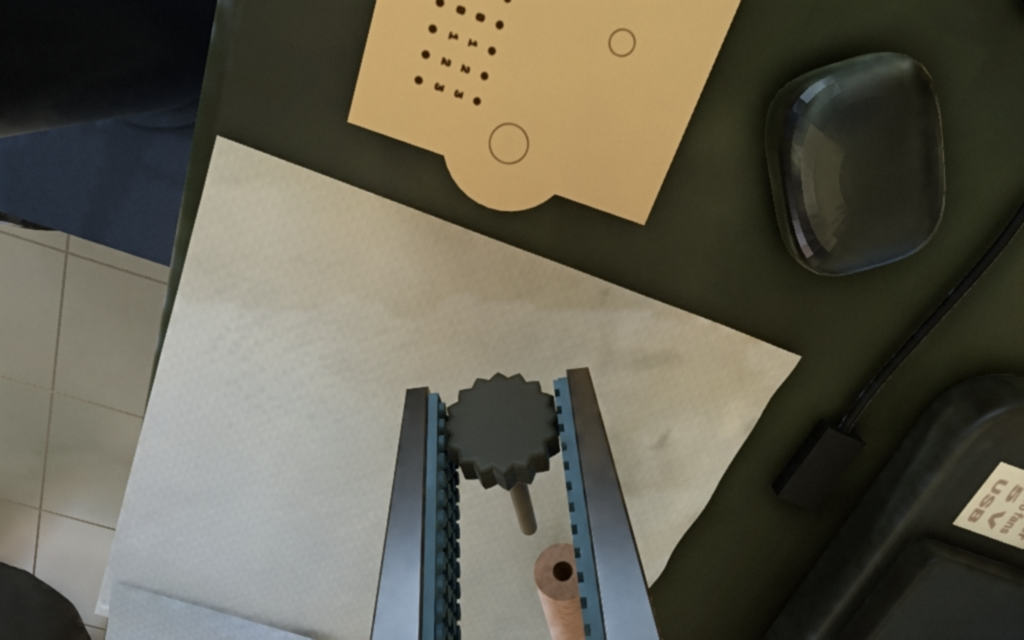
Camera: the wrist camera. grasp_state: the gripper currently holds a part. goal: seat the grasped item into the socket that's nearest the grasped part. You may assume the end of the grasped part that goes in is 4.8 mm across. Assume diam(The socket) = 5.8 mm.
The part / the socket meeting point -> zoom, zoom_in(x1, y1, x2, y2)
zoom_in(460, 470, 600, 610)
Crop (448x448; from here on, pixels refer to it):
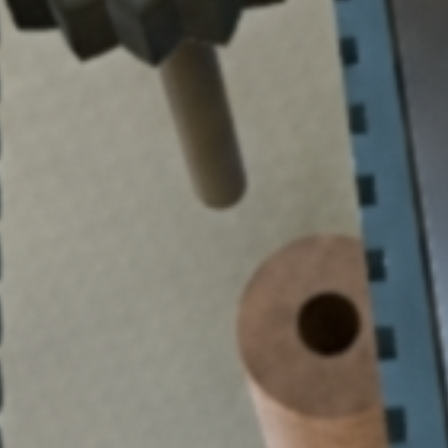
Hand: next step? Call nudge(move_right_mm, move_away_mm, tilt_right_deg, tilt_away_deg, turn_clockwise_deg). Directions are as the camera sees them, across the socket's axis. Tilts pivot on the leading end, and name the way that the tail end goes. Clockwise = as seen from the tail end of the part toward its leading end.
nudge(6.6, -4.8, 0, 3, 0)
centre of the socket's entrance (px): [328, 323]
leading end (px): [220, 184]
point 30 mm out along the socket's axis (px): [301, 191]
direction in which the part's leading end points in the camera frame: [0.12, 0.62, 0.78]
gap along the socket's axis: 24 mm
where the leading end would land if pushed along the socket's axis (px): [249, 291]
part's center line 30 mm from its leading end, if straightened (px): [176, 21]
